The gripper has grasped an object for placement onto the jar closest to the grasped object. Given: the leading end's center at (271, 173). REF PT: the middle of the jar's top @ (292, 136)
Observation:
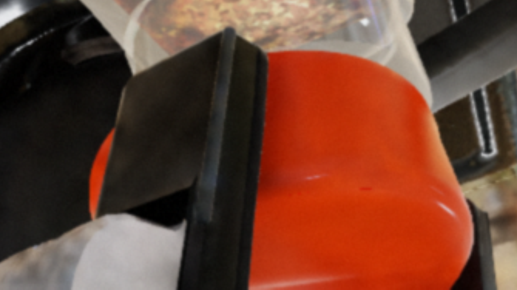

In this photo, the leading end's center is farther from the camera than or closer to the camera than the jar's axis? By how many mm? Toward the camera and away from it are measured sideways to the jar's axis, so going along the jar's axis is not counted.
0 mm

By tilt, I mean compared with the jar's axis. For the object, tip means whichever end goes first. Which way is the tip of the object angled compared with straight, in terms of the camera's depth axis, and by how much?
Away from the camera, 8°

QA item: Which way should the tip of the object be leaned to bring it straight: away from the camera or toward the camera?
The tip should be leaned 8° toward the camera.

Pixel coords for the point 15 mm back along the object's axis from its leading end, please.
(287, 252)

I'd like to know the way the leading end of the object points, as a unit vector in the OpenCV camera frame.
[-0.25, -0.64, 0.73]

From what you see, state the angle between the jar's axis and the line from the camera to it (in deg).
59

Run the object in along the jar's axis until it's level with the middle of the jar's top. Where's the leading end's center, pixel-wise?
(265, 143)

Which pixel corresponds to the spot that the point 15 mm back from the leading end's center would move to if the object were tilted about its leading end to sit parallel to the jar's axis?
(288, 259)
